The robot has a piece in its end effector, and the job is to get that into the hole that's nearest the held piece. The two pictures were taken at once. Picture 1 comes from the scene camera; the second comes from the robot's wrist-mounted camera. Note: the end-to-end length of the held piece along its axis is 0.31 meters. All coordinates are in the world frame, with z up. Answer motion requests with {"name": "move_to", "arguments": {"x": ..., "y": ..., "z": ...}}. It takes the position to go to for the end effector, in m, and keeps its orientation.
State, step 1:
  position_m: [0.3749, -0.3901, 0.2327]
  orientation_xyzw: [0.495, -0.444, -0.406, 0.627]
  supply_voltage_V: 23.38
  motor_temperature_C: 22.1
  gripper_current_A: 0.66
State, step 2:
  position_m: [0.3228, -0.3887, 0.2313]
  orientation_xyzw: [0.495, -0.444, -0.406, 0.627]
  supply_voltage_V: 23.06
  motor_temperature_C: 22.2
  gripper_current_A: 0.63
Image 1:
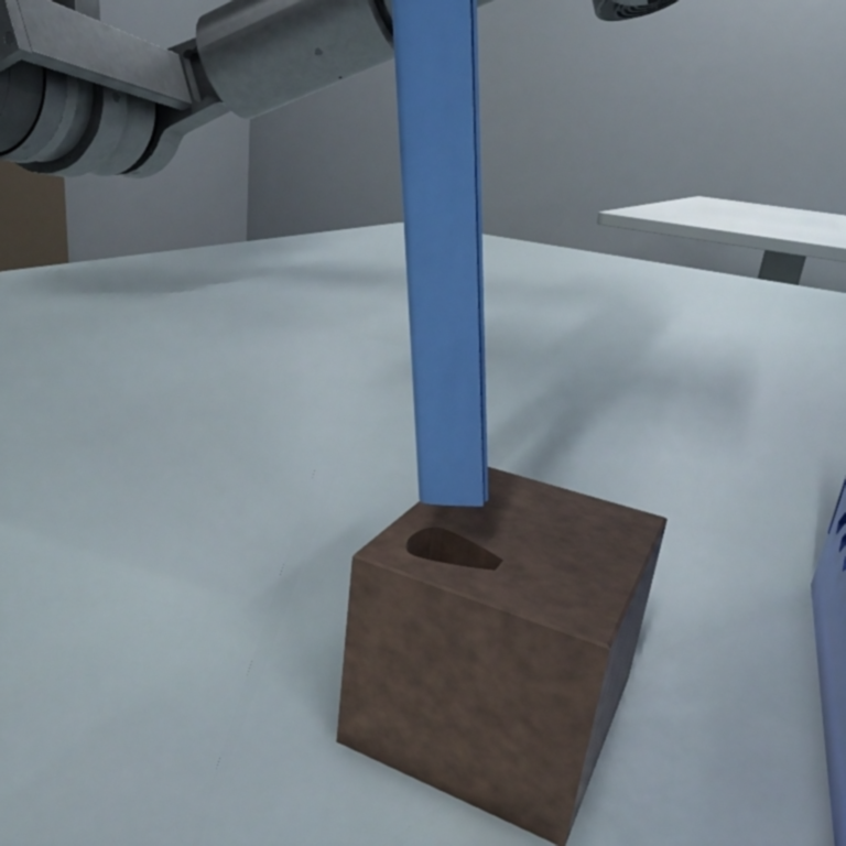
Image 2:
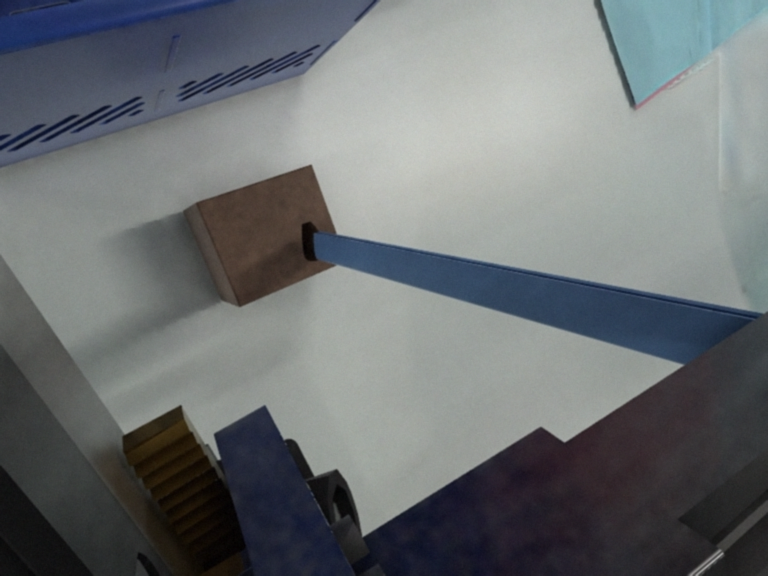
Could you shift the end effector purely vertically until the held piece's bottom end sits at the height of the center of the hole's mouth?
{"name": "move_to", "arguments": {"x": 0.3228, "y": -0.3887, "z": 0.2216}}
